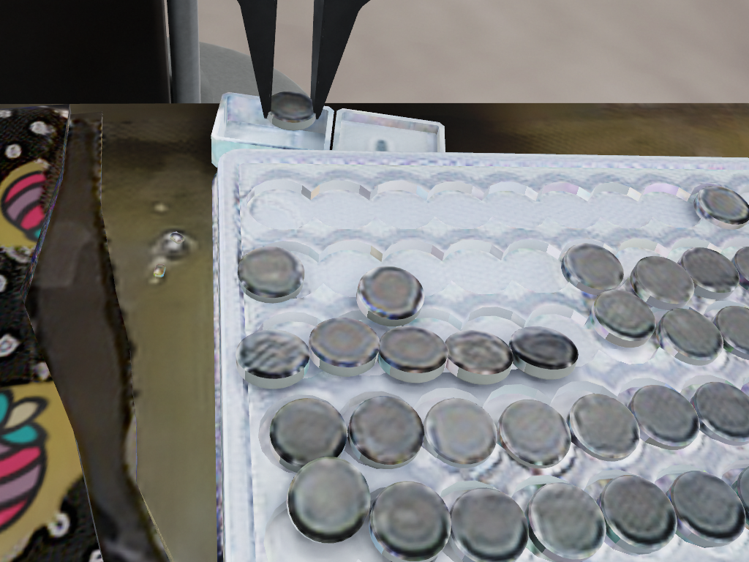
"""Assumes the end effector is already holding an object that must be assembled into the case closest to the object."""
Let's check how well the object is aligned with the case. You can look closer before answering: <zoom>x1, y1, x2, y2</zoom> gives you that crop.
<zoom>140, 10, 390, 260</zoom>
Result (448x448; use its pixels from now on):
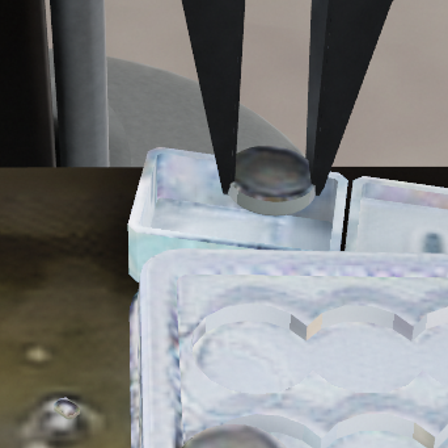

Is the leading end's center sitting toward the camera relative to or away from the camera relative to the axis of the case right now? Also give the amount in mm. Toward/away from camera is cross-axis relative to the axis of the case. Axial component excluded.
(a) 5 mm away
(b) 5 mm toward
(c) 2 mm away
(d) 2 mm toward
b

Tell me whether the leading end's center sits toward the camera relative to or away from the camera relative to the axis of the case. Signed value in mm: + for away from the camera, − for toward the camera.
-5

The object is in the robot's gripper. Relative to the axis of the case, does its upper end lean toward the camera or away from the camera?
Away

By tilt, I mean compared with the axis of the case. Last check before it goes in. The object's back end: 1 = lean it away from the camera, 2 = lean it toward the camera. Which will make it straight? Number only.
2
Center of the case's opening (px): [241, 201]
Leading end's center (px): [270, 191]
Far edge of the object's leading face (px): [272, 164]
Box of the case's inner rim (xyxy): [137, 152, 338, 253]
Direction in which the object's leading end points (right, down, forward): [-0.14, 0.65, 0.74]
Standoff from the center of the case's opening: 6 mm
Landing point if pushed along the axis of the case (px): [267, 227]
